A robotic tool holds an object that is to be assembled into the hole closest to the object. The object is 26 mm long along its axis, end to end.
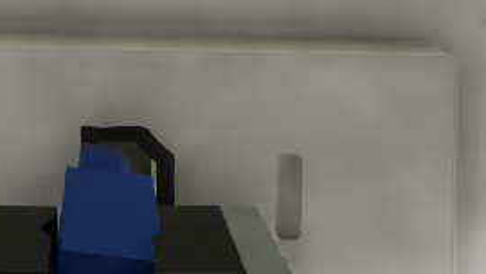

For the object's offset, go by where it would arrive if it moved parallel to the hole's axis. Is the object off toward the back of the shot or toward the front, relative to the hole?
Toward the front
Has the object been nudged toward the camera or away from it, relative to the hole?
Toward it
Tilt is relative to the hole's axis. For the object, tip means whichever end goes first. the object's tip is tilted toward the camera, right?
yes
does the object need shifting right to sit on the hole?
yes
